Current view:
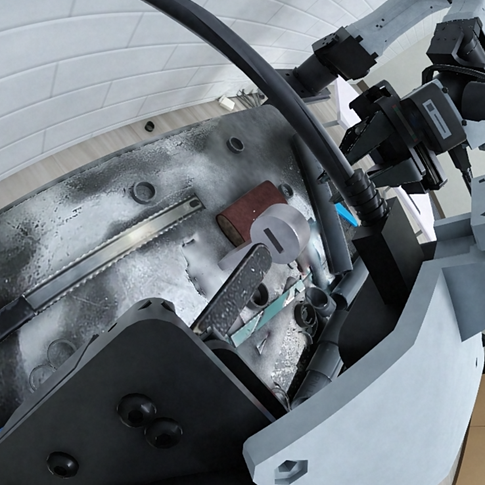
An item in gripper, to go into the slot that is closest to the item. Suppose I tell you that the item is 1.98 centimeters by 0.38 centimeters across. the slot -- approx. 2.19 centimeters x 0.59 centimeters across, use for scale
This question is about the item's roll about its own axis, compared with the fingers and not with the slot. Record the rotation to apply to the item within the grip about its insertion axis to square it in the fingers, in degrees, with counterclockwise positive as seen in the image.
+8°
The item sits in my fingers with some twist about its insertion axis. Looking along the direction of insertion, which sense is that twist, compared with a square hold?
Clockwise
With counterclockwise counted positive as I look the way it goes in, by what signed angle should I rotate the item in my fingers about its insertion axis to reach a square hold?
8°
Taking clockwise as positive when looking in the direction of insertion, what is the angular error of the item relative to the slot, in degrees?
10°
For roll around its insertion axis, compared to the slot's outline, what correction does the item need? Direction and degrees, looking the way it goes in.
Counterclockwise 10°
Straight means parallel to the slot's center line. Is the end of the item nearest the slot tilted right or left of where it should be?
left
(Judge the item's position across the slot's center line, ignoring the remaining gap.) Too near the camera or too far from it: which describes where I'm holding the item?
Too near the camera.
